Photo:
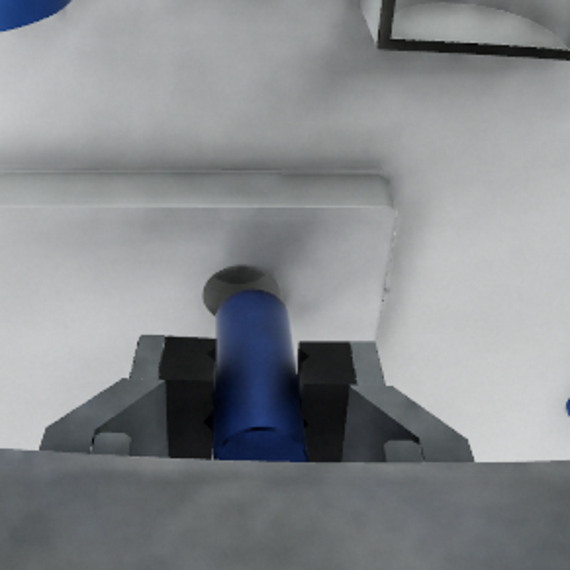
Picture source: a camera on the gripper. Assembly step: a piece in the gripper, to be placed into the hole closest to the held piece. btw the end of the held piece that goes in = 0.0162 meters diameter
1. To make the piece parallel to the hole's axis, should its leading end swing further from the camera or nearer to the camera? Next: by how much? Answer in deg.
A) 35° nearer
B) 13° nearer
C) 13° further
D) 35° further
B
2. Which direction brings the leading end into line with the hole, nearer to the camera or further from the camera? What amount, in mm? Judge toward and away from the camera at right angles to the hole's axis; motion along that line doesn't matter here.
Nearer, 4.0 mm
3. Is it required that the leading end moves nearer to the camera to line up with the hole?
Yes
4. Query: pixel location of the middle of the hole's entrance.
(241, 295)
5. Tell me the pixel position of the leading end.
(252, 320)
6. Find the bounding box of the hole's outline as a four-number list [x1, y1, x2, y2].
[203, 265, 279, 323]
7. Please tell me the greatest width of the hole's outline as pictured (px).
76 px
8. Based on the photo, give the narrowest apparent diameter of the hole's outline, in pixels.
57 px
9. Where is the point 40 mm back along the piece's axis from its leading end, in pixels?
(258, 431)
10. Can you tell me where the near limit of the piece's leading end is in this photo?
(250, 287)
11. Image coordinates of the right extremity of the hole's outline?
(280, 293)
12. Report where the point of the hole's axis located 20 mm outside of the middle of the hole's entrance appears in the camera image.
(245, 360)
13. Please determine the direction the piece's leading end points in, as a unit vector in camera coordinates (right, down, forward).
[-0.04, -0.42, 0.91]
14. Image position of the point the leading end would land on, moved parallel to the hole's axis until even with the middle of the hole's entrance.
(251, 308)
